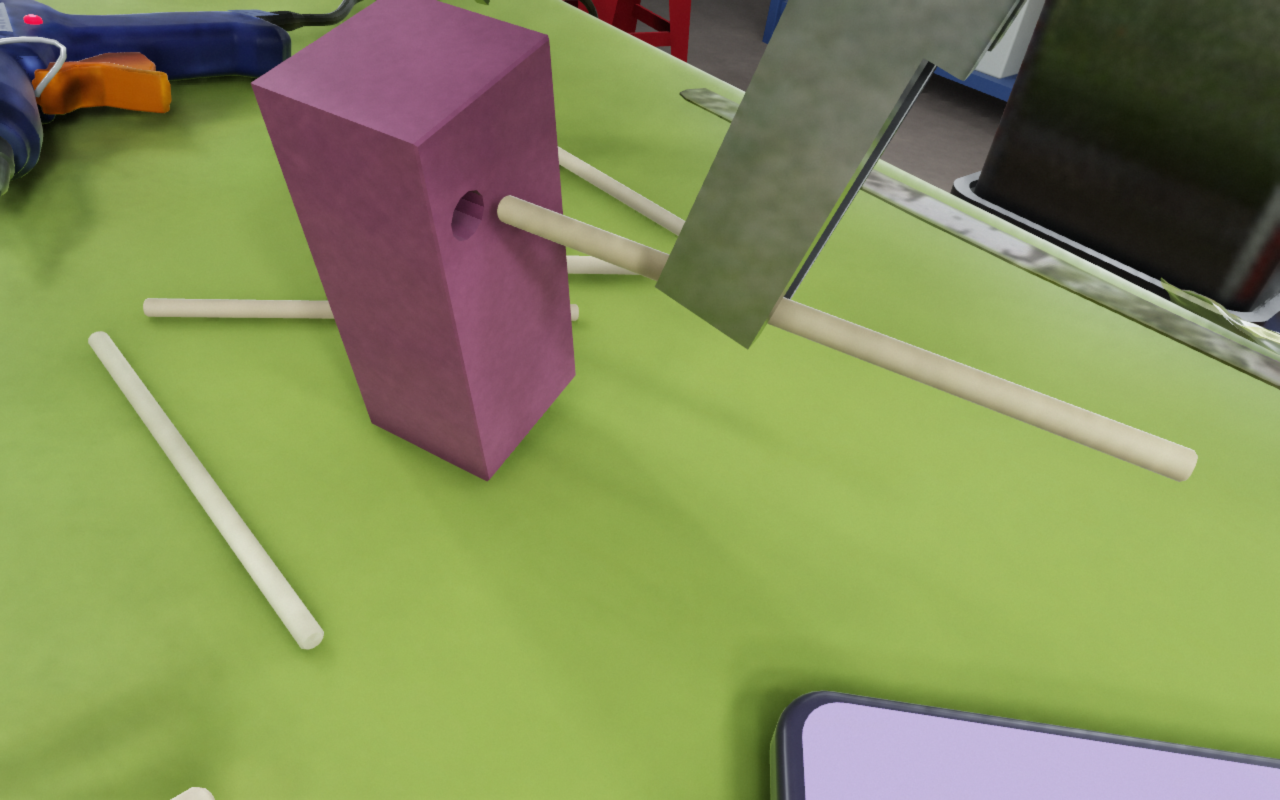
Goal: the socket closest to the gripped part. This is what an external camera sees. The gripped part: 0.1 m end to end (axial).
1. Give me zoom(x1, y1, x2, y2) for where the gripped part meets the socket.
zoom(380, 100, 720, 440)
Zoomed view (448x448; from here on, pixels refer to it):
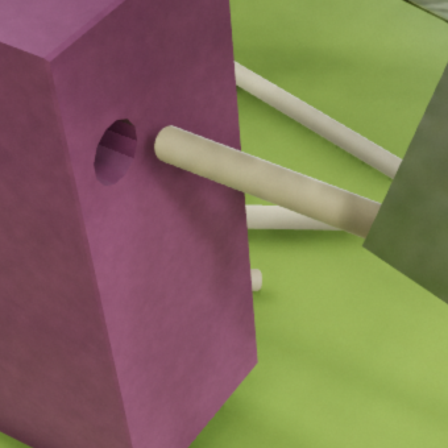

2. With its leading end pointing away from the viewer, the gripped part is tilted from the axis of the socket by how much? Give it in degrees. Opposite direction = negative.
-1

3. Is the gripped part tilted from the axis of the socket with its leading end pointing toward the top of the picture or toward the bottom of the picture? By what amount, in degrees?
0 degrees

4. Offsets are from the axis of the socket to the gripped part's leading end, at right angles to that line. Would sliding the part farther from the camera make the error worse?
Yes

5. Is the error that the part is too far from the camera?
Yes

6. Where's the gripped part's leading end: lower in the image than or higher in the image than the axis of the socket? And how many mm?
higher, 3 mm

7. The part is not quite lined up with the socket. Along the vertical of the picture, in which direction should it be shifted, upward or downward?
Downward

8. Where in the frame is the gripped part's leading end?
(162, 141)

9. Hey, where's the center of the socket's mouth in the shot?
(115, 152)

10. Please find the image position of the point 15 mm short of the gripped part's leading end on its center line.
(274, 183)

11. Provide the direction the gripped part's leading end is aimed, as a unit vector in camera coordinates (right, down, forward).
[-0.88, -0.38, 0.30]

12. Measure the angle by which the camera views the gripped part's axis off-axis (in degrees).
61 degrees

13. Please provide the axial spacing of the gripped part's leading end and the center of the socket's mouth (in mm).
4 mm

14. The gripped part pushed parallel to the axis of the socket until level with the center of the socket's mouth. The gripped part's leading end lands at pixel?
(134, 130)

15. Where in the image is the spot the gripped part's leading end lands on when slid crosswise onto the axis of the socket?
(144, 163)
